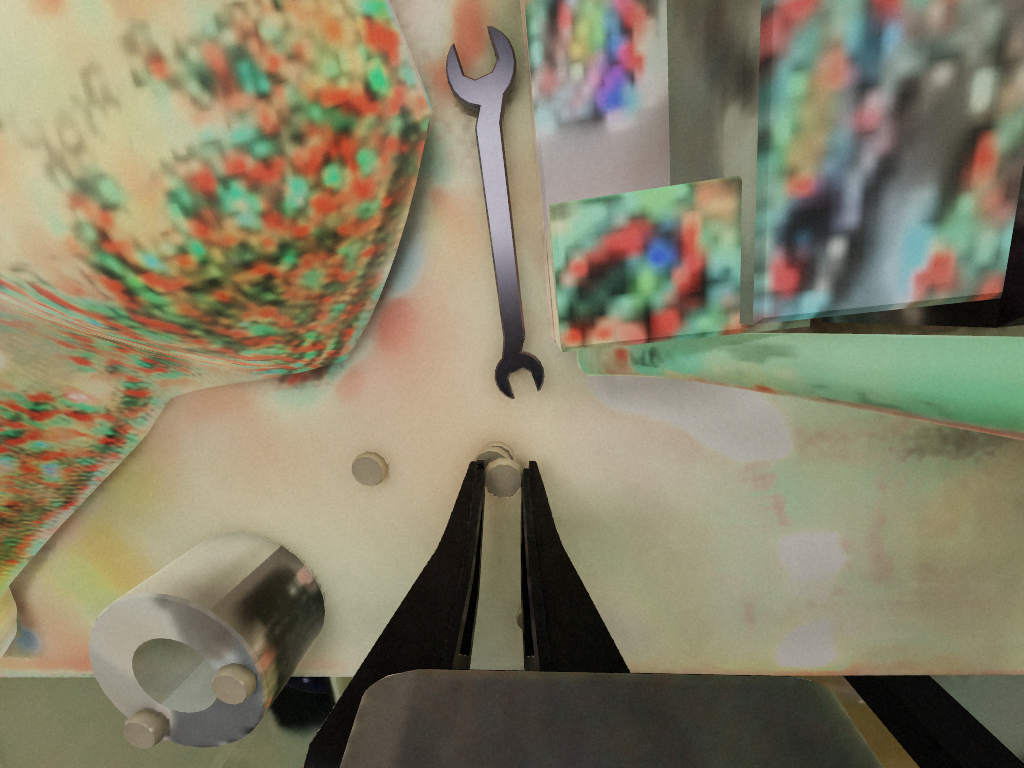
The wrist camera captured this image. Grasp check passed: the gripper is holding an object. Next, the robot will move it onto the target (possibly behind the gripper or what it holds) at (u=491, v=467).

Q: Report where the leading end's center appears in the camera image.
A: (503, 475)

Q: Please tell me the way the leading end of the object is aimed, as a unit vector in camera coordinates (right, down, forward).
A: [-0.01, -0.22, 0.98]

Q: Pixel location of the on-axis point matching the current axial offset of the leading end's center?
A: (490, 470)

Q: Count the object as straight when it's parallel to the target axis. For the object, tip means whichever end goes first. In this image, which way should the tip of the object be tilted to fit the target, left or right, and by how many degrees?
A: Right, 5 degrees

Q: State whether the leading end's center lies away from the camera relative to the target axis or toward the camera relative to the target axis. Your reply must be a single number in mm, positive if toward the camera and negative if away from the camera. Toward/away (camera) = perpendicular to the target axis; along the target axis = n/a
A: -0.4

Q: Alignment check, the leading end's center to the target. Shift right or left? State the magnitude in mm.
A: 5.6 mm left

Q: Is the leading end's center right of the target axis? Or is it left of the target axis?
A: Right
